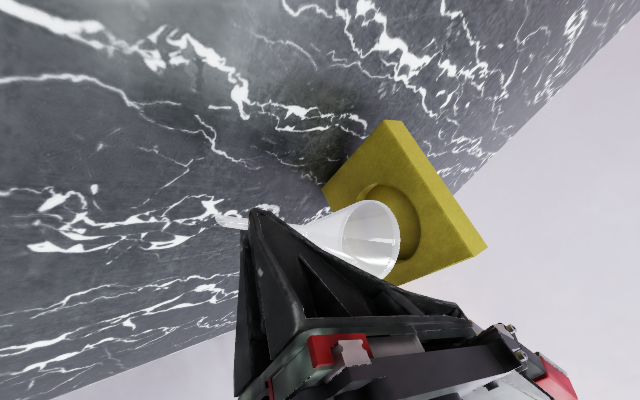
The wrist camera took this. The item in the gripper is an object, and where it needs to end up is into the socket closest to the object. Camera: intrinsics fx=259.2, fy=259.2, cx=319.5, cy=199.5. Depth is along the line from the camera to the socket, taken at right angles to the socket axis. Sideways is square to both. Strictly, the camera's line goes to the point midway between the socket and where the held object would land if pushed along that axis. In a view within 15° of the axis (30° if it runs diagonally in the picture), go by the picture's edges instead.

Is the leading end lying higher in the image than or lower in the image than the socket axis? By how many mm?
7.8 mm lower
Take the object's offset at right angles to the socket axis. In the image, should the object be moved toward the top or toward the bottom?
Top
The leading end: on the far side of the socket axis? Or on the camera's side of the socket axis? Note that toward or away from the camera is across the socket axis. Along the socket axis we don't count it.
Far side
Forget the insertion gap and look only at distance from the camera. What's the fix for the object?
Move it toward the camera.
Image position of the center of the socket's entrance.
(382, 224)
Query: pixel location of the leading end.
(367, 240)
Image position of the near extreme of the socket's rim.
(416, 211)
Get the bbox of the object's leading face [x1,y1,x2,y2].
[341, 200, 400, 283]
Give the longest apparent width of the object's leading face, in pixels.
83
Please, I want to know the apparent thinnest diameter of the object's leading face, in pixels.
59
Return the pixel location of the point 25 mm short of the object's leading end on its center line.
(340, 237)
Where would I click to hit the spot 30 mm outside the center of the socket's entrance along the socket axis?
(354, 233)
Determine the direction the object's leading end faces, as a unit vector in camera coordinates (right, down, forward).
[0.82, 0.18, 0.54]
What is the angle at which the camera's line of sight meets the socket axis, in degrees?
40
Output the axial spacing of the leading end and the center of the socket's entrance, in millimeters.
11.4
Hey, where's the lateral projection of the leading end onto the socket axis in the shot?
(372, 227)
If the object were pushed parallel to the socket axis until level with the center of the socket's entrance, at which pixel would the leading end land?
(376, 237)
